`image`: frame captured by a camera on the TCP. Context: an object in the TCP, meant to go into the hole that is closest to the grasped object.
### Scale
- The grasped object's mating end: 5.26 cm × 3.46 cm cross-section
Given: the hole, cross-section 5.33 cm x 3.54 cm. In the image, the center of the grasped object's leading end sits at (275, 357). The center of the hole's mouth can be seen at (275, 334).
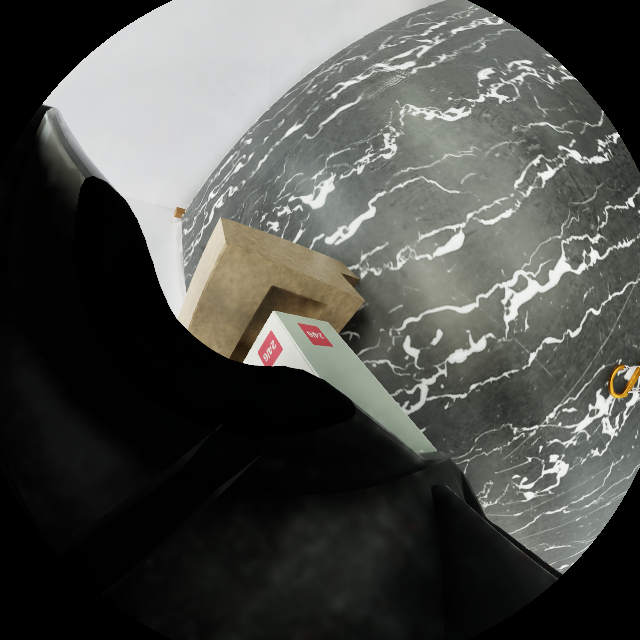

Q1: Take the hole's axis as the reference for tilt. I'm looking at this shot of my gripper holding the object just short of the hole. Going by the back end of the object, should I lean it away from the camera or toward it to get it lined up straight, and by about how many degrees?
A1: Toward the camera, 2°
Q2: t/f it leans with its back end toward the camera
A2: false
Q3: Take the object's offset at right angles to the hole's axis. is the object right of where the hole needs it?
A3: no
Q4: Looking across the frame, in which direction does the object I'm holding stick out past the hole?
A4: To the left.
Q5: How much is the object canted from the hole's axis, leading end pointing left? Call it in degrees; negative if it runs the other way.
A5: 7
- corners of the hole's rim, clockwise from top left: (271, 284), (328, 304), (279, 370), (226, 363)
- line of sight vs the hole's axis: 48 deg
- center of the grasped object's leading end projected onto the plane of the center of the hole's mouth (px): (268, 338)
